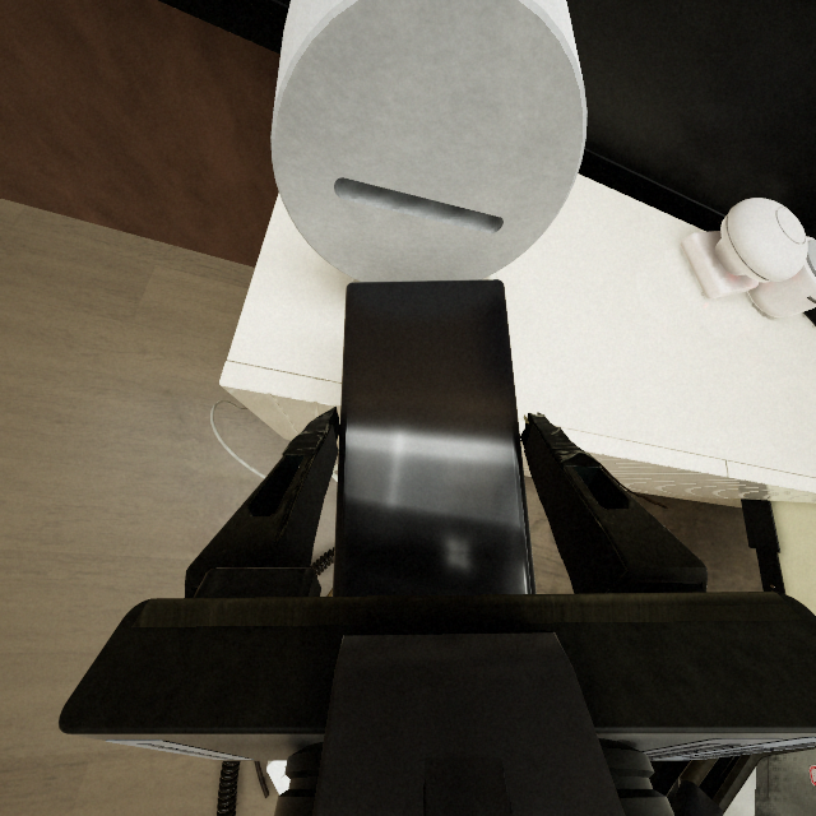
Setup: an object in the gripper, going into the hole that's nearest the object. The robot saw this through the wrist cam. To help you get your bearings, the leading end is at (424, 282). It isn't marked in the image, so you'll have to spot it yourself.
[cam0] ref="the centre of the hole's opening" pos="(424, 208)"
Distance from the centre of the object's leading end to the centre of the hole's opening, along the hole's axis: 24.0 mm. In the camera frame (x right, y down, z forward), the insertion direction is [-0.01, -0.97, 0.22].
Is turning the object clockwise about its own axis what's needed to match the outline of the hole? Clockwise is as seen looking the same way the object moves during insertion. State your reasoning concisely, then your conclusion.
Across its leading end, its midline runs from (348, 284) to (501, 281)
Matched to the hole, that would run from (346, 269) to (492, 294)
So it's rolled about 16° counterclockwise
So: yes
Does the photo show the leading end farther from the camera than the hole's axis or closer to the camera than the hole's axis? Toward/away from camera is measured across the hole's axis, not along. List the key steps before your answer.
Leading end at (424, 282), hole at (424, 208)
Gap along the axis ≈ 24.0 mm
Pushed straight in, it lands at (423, 240)
Its miss has a component of 31.9 px farther from the camera
Scale that way ≈ 1.79 px/mm
Offset = 31.9 / 1.79 = 17.8 mm
So: farther
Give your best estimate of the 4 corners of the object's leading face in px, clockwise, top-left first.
(347, 279), (503, 276), (499, 285), (349, 288)
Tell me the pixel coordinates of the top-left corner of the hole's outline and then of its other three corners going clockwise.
(334, 175), (507, 218), (496, 235), (333, 197)
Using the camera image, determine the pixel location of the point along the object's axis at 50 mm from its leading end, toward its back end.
(427, 380)
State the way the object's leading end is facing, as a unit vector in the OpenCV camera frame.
[-0.01, -0.97, 0.23]
